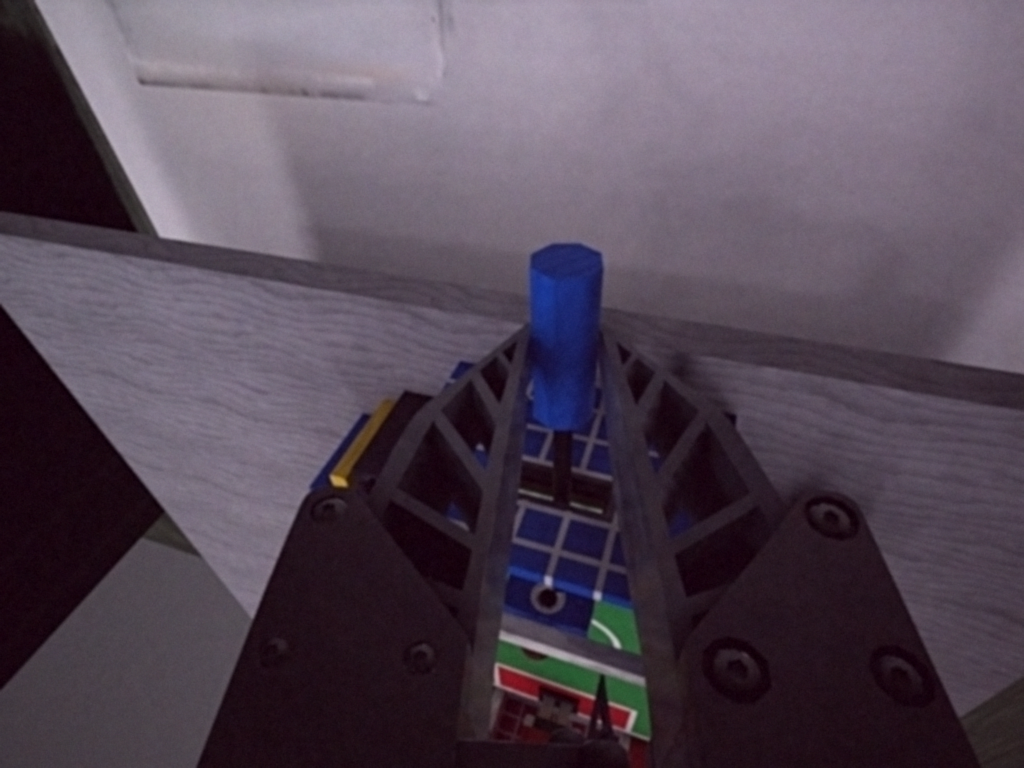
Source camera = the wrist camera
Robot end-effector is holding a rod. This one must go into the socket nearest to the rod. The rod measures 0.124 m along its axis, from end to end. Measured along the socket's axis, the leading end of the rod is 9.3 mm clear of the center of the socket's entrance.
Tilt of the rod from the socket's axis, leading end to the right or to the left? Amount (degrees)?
right, 1°
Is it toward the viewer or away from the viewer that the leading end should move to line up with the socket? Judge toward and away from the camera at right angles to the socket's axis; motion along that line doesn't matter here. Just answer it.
away
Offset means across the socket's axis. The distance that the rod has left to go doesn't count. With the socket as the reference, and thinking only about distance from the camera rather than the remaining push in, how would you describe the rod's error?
Closer to the camera than the target
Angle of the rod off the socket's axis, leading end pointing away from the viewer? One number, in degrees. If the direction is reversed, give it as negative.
-1
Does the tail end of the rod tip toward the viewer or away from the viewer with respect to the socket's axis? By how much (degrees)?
away, 1°
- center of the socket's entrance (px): (548, 596)
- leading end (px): (559, 589)
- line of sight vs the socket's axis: 27°
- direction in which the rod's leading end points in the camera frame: [0.05, 0.75, 0.66]
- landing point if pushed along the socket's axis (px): (559, 602)
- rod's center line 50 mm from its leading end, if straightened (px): (563, 501)
